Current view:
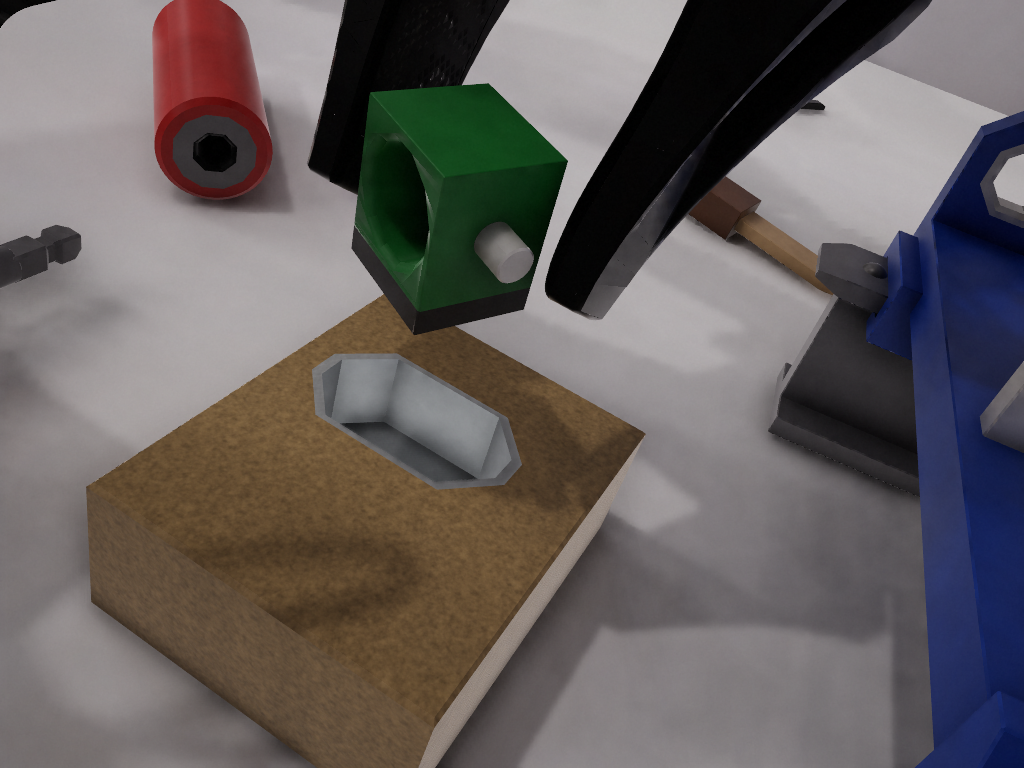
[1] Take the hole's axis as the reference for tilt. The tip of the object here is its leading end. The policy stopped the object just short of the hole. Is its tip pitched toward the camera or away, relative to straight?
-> Its tip is pitched away from the camera.

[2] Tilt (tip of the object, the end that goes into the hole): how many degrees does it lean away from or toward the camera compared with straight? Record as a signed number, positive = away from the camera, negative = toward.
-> 5°

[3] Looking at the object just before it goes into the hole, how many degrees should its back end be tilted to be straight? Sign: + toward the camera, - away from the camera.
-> -5°

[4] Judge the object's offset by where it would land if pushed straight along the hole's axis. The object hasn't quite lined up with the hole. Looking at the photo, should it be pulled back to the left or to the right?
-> It should be pulled back to the right.

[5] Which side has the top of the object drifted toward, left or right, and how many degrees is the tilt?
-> Left, 2°

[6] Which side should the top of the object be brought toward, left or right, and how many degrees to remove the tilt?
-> Right, 2°

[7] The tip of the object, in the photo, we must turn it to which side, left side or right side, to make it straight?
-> left

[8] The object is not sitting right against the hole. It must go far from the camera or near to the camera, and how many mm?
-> Near to the camera, by 0.8 mm.

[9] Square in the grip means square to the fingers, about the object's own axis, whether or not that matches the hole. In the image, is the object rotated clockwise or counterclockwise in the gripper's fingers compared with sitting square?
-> clockwise
